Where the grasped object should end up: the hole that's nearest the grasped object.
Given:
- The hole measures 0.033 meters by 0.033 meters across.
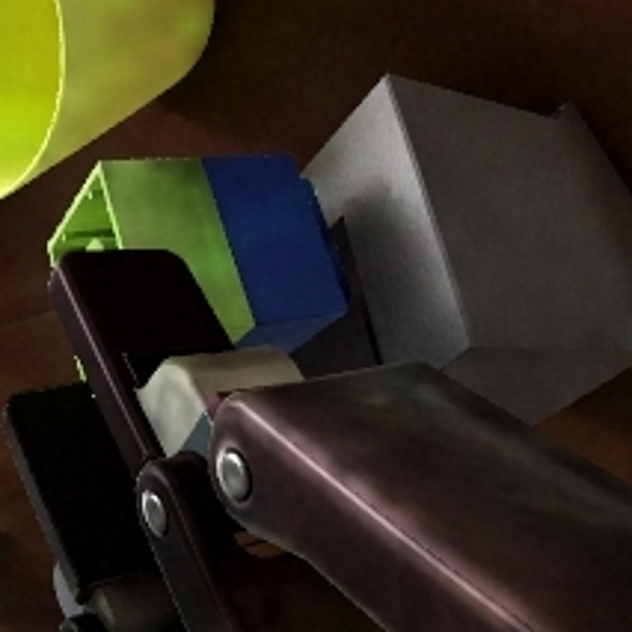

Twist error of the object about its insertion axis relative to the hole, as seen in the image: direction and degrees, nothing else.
clockwise 5°
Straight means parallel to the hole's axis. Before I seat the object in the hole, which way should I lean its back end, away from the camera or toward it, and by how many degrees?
Away from the camera, by 4 degrees.
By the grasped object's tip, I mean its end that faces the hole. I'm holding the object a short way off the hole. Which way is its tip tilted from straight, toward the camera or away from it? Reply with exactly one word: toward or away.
away
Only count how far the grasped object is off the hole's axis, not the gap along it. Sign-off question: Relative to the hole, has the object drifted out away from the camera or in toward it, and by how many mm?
In toward the camera, 1.7 mm
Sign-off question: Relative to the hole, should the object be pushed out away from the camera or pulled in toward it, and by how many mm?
Out away from the camera, 1.7 mm
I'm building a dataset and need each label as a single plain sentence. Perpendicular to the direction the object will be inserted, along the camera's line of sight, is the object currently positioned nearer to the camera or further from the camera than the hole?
It is positioned nearer to the camera.
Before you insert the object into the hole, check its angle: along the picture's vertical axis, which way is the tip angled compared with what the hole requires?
Up
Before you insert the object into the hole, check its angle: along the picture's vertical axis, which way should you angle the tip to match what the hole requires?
Down
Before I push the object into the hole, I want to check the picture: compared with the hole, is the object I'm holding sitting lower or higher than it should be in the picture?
higher
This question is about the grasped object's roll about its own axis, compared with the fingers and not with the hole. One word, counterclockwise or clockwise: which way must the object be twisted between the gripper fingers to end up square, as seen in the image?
counterclockwise
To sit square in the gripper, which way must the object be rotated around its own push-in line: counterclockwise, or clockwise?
It must be rotated counterclockwise, by 19 degrees.
